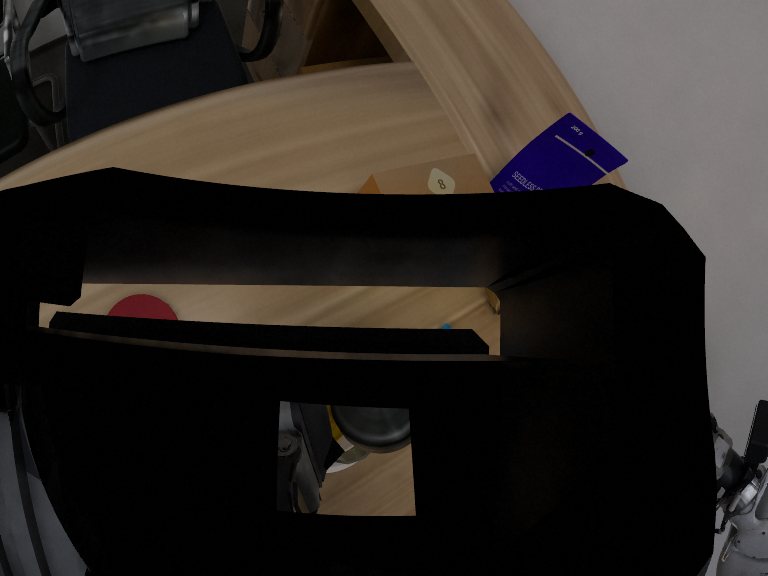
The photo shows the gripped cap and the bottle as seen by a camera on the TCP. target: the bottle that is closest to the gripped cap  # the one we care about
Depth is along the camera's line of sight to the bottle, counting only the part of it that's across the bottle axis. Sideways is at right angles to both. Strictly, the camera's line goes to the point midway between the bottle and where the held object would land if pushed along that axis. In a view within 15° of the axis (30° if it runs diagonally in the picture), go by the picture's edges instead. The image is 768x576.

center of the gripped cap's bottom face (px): (381, 409)
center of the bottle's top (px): (347, 429)
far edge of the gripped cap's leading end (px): (426, 419)
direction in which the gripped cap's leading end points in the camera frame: [0.05, 0.57, 0.82]
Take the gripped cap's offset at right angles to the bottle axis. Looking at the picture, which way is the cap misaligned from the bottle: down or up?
Up
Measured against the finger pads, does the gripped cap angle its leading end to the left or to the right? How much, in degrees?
Can't tell exactly from this view: somewhere between 31.0° left and 33.0° right. A closer look or another angle would help.
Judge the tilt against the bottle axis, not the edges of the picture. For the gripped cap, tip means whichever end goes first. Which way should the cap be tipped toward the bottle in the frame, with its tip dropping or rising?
rising
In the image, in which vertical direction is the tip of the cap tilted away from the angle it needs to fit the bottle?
Down
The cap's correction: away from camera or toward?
Toward the camera.
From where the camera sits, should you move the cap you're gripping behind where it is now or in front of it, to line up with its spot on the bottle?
In front
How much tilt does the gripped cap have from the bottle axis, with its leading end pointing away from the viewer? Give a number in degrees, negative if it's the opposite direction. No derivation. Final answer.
31.7
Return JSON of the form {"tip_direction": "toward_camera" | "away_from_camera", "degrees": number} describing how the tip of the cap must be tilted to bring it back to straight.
{"tip_direction": "toward_camera", "degrees": 31.7}
